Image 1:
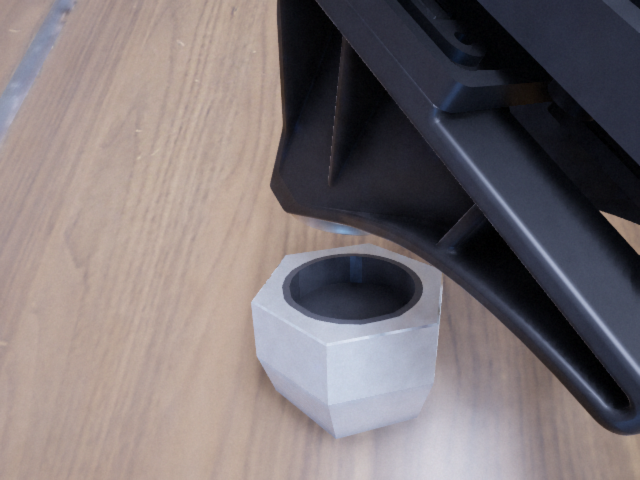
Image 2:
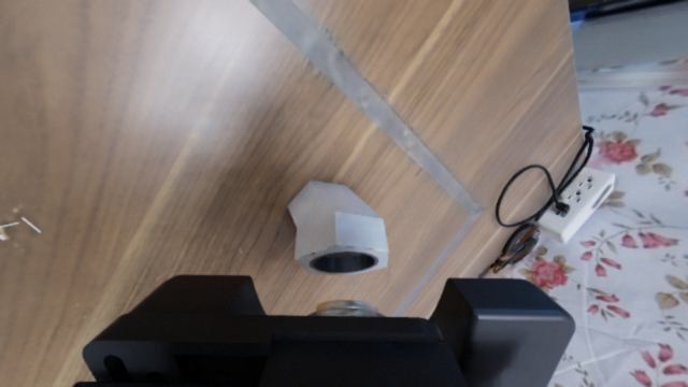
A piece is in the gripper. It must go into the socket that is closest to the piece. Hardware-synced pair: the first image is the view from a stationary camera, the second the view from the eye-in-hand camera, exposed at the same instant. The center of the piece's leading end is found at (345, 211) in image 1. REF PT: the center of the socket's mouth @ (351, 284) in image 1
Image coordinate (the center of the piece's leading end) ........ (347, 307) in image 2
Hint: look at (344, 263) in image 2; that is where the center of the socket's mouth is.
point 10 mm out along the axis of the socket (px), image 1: (351, 259)
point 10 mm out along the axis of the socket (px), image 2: (344, 278)
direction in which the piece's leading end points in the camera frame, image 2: [0.03, -0.76, 0.65]
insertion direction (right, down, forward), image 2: [-0.05, -0.81, 0.58]
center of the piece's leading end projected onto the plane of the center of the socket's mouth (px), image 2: (345, 264)
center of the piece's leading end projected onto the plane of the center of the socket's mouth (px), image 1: (346, 283)

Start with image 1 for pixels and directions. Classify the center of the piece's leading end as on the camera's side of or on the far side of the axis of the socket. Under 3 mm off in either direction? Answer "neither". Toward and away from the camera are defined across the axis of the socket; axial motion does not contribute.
neither

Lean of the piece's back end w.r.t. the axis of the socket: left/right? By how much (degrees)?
right, 6.4 deg

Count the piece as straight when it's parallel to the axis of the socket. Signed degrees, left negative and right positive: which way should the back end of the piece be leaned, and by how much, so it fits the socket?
-6.4°

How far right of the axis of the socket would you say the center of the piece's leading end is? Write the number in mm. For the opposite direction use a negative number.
-1.8

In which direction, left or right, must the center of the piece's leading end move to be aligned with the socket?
right

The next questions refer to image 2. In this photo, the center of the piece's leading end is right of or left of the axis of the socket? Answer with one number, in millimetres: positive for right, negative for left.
0.7
